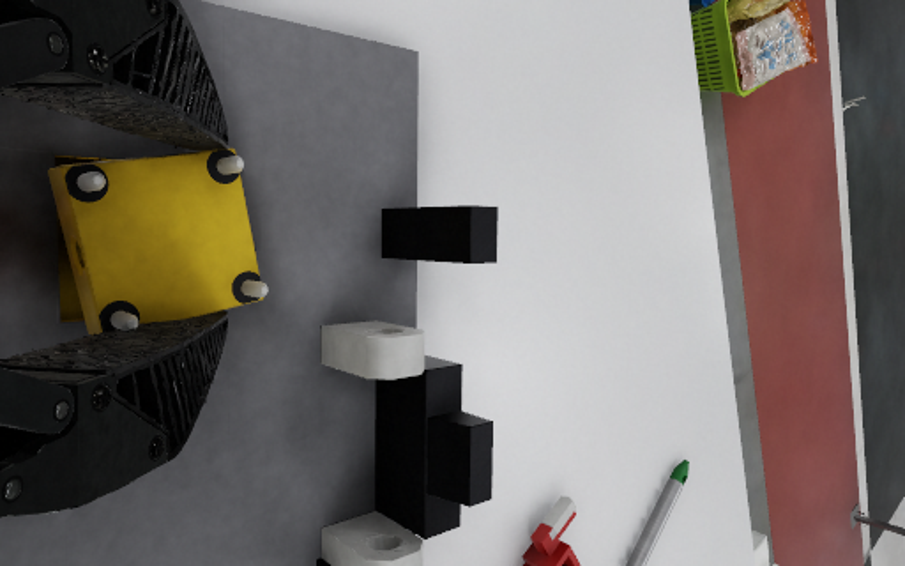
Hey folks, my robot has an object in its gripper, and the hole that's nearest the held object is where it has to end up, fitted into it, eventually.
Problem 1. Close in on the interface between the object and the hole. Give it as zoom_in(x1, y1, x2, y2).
zoom_in(10, 80, 300, 370)
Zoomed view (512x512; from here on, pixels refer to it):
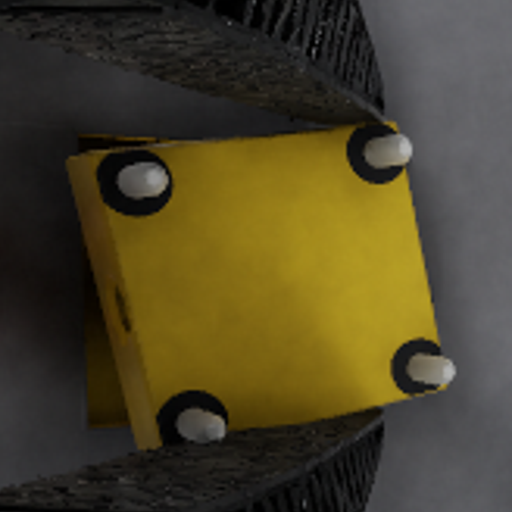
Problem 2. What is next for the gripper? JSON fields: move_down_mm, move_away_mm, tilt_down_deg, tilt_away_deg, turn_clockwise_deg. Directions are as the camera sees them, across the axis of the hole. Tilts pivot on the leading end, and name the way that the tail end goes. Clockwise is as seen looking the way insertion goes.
{"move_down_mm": 0.3, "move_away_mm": -0.6, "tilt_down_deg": 0, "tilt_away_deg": -1, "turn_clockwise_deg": 11}
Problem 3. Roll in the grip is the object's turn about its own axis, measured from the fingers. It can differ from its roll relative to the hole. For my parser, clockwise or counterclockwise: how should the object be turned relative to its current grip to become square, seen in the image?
clockwise
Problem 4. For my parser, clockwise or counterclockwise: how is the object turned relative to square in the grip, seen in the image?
counterclockwise
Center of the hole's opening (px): [241, 282]
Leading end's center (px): [251, 281]
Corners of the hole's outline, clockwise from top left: [74, 128], [377, 150], [382, 411], [85, 433]
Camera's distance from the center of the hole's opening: 21.8 cm
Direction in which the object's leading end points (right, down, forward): [-0.65, -0.06, 0.76]
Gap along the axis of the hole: 3.5 mm
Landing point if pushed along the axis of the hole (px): [245, 280]
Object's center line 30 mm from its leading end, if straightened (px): [311, 284]
